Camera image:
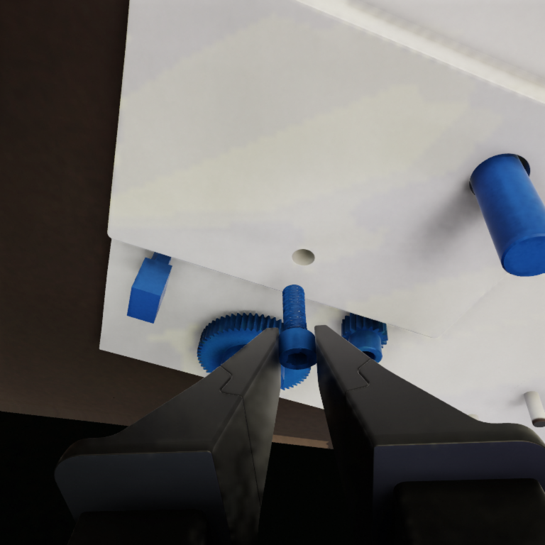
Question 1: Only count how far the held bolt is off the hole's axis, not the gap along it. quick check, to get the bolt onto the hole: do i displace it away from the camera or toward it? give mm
away from the camera, 4 mm
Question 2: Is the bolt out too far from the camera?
No
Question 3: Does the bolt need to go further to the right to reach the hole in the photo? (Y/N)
Y
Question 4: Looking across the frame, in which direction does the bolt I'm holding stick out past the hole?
To the left.
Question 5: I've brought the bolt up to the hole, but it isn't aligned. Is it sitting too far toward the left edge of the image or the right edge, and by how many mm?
The left edge, 3 mm
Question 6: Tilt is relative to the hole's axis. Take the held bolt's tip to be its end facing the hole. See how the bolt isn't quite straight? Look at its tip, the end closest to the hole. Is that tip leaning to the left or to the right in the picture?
Left
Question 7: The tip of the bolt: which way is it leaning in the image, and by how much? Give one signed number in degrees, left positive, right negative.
7°
